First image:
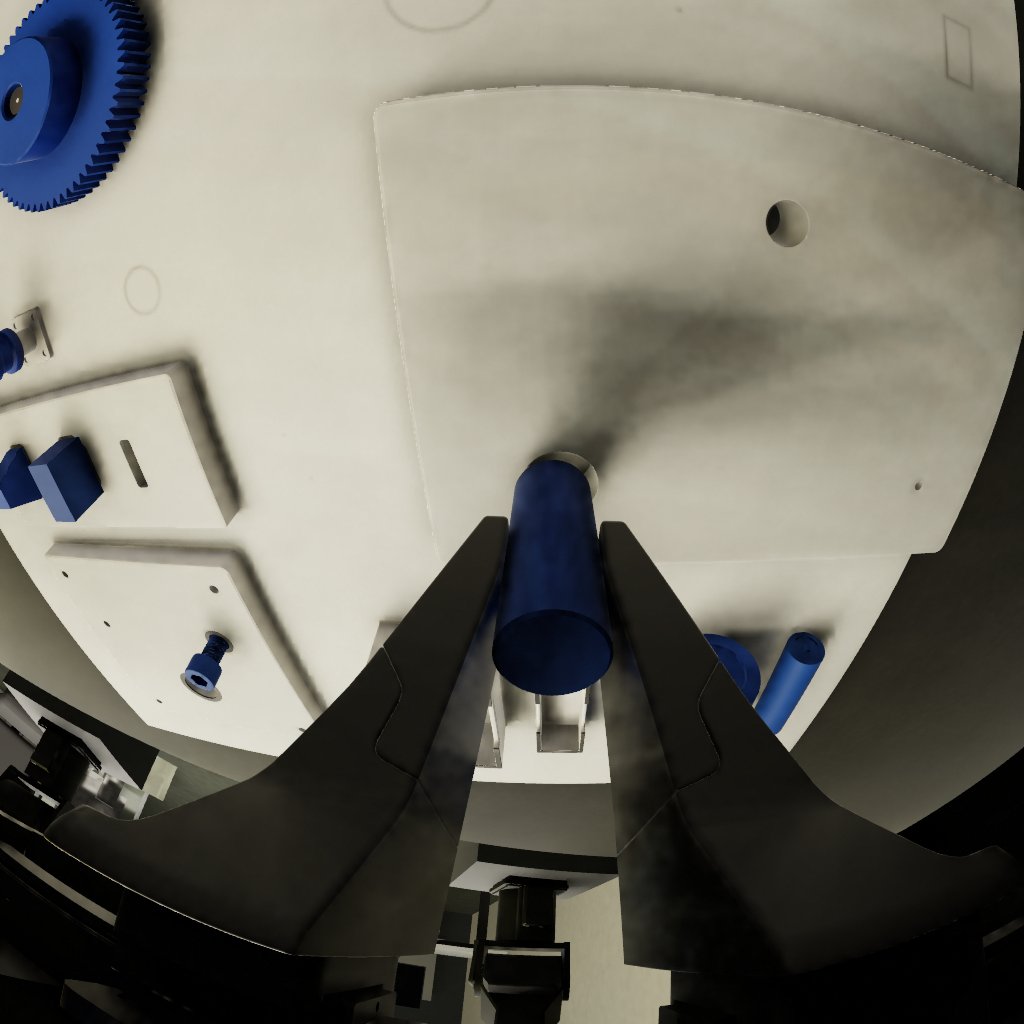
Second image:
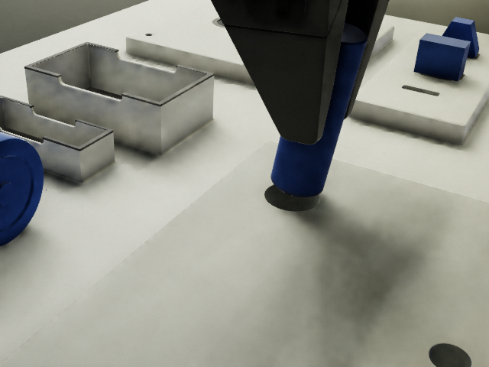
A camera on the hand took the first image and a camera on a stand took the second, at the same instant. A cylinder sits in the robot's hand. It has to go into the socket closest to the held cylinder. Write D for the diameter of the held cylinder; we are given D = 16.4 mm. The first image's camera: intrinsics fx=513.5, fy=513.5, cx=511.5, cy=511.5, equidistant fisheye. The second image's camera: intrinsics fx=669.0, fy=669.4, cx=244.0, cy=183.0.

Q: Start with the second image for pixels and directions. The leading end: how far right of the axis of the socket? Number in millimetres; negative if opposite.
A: +1.0
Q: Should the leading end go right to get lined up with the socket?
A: No
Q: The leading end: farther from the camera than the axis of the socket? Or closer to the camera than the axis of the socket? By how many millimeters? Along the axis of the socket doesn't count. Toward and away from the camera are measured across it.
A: 1.4 mm farther
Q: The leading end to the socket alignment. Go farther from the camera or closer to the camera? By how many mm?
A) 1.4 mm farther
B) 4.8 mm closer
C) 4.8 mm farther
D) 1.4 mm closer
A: D
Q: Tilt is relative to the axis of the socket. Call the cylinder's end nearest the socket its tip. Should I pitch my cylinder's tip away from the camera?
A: No.
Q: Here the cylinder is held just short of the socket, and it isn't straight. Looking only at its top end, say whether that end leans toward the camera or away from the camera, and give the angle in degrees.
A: Toward the camera, 3°
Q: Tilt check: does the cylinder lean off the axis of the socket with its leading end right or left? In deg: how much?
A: 7 degrees left
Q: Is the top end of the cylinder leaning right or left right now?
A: Right
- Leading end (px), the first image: (552, 494)
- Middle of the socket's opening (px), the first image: (559, 485)
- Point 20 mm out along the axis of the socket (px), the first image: (561, 543)
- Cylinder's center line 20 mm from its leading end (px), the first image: (552, 543)
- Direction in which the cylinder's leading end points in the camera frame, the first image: [0.07, -0.48, 0.88]
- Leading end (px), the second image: (296, 182)
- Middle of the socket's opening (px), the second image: (292, 196)
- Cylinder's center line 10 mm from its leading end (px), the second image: (304, 154)
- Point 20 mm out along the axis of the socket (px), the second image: (298, 137)
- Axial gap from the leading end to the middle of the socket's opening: 4.2 mm
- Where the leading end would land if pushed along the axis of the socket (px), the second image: (295, 194)
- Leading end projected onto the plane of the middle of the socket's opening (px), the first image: (552, 483)
